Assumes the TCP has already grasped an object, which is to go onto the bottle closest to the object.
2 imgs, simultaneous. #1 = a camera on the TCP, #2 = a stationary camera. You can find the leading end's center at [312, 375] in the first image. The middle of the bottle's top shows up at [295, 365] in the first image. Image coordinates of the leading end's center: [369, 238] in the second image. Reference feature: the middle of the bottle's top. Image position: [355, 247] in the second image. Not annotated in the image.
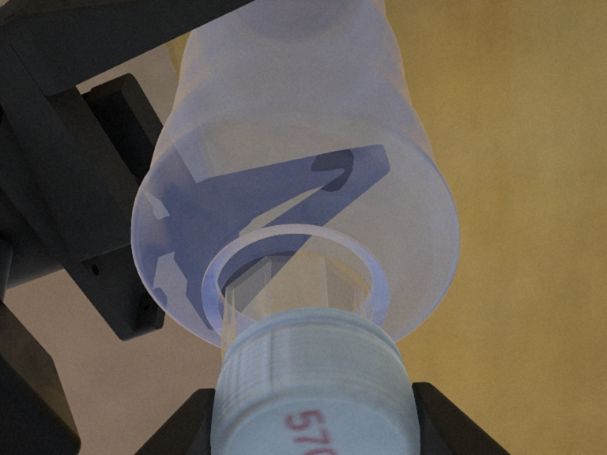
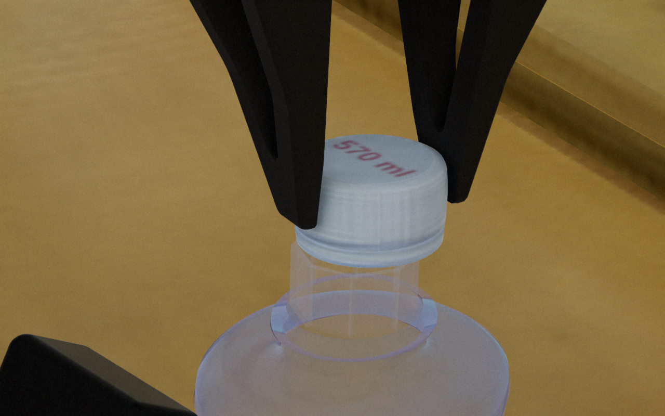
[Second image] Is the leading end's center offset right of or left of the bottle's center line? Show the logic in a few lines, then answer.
Leading end at [369, 238], bottle at [355, 247]
Gap along the axis ≈ 1.9 mm
Pushed straight on, it lands at [369, 246]
Its miss has a component of 13.7 px right
Scale that way ≈ 4.62 px/mm
Offset = 13.7 / 4.62 = 3.0 mm
So: right
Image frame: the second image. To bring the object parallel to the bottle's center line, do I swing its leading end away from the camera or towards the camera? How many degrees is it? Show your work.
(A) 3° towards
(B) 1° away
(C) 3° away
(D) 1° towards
Leading end at [369, 238]
10 mm back along its center line: [369, 195]
If it were straight, that would be at [370, 197]
The difference has a component of 1.3 px away from the camera
At about 2.06 px/mm, that's 1.3 / 2.06 = 0.6 mm
Its rear end leans asin(0.6 / 10) = 3° that way, so its leading end points towards the camera
So: C
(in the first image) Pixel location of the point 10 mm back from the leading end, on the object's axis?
[314, 419]
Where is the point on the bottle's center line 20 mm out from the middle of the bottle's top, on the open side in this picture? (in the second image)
[358, 163]
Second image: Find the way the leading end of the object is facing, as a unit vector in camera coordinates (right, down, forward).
[0.00, 0.92, 0.39]
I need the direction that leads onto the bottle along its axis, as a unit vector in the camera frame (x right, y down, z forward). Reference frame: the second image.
[-0.02, 0.89, 0.45]
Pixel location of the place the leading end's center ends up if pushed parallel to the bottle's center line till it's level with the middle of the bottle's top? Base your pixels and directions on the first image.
[312, 367]
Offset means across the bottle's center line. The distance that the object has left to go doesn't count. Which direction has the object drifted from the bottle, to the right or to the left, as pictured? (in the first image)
It has drifted to the right.
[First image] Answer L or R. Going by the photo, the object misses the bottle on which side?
R
